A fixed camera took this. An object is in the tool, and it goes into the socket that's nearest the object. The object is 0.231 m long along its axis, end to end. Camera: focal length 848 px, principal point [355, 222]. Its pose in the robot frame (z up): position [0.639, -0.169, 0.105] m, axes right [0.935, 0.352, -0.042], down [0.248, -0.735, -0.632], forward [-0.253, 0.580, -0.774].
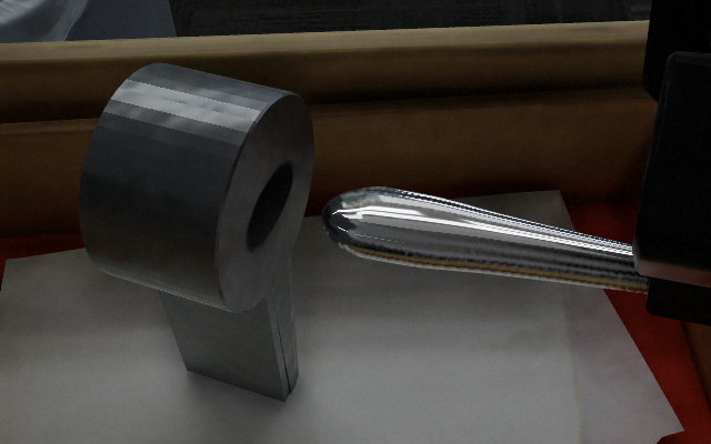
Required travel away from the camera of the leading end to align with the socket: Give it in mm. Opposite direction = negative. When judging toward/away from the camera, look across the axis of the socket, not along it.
-4.5
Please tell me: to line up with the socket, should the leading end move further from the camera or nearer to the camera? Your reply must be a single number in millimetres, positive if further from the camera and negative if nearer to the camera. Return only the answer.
-4.5
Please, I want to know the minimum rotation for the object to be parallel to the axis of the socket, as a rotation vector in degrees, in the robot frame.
[0, 5, 0]
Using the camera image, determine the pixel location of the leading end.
[323, 212]
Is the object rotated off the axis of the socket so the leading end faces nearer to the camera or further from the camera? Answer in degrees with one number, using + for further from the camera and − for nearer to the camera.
4
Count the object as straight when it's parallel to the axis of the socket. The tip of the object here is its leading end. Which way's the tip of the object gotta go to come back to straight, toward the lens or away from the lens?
Toward
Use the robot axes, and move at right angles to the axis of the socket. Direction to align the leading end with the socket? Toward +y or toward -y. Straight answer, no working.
-y
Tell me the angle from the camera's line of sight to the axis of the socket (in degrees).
70
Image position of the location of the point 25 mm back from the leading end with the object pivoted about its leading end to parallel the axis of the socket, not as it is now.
[419, 237]
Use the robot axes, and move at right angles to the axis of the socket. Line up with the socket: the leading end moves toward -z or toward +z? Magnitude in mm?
2.7 mm +z
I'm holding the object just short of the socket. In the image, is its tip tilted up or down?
Down
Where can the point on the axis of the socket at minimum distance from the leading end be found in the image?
[316, 216]
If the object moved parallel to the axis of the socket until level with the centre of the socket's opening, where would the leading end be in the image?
[278, 200]
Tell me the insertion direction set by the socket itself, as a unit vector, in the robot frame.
[-1.00, 0.00, 0.00]
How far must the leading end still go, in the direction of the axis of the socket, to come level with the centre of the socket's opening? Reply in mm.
12.2 mm
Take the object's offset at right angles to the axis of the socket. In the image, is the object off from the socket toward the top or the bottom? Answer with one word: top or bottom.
top
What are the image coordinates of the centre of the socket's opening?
[271, 204]
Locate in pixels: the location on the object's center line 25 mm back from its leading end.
[419, 231]
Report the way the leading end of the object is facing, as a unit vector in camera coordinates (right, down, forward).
[-0.93, -0.19, 0.32]
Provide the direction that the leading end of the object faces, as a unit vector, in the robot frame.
[-1.00, 0.00, -0.09]
